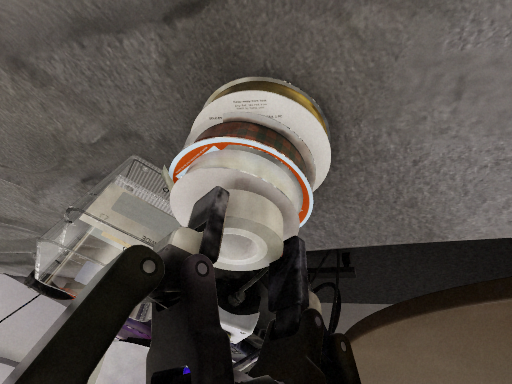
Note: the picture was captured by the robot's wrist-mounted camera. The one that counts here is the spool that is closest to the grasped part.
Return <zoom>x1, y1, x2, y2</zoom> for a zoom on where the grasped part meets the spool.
<zoom>150, 80, 410, 340</zoom>
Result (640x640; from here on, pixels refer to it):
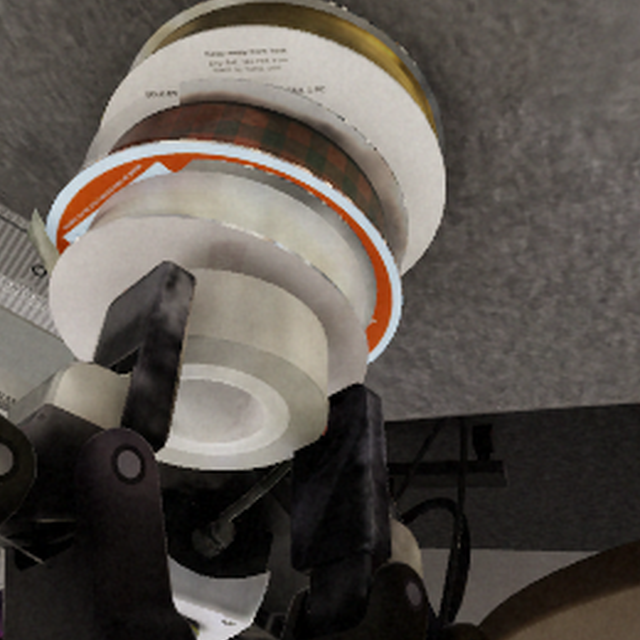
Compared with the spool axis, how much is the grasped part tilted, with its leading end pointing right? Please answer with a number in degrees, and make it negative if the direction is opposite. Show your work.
Leading end at x=215, y=345
10 mm back along its center line: x=210, y=381
If it were straight, that would be at x=204, y=380
The difference has a component of 6.0 px right
At about 4.4 px/mm, that's 6.0 / 4.4 = 1.4 mm
Its back end leans asin(1.4 / 10) = 8° that way, so its leading end points left
Answer: -8
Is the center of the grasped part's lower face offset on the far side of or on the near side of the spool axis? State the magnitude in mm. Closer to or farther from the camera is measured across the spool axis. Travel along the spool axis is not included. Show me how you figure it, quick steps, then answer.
Leading end at x=215, y=345, spool at x=205, y=341
Gap along the axis ≈ 6.9 mm
Pushed straight on, it lands at x=222, y=323
Its miss has a component of 21.5 px to the near side
Scale that way ≈ 2.41 px/mm
Offset = 21.5 / 2.41 = 8.9 mm
Answer: 8.9 mm to the near side
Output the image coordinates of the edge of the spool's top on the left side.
x=47, y=292
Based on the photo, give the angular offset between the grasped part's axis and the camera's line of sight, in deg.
53
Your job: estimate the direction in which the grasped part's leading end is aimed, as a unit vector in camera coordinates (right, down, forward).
[0.06, -0.73, 0.68]
